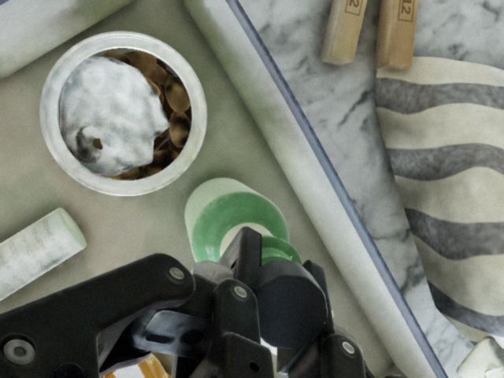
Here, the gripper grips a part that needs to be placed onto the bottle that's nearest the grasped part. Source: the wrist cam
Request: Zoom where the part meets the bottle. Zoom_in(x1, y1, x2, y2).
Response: zoom_in(210, 240, 330, 360)
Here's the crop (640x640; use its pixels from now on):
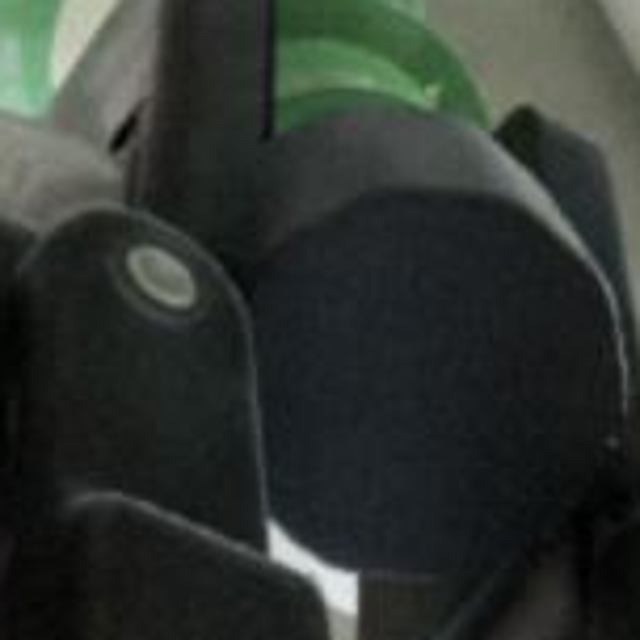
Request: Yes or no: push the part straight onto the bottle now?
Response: No. Swing the part's tail end 2.7 degrees to the right and 5.4 degrees toward the top of the picture, pivoting on its leading end. Shift the part 1 mm to the right and 1 mm toward the bottom of the picture. Then slide it straight on.
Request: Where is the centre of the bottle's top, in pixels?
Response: [341, 245]
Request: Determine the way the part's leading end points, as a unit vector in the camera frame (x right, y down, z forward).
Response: [-0.11, -0.18, 0.98]
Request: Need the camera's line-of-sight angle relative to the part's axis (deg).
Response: 23.4
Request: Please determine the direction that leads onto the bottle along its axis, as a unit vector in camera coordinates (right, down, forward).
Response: [-0.15, -0.09, 0.98]
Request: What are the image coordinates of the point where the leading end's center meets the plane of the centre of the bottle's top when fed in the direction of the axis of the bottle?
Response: [326, 222]
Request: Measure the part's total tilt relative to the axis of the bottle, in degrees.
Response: 6.1
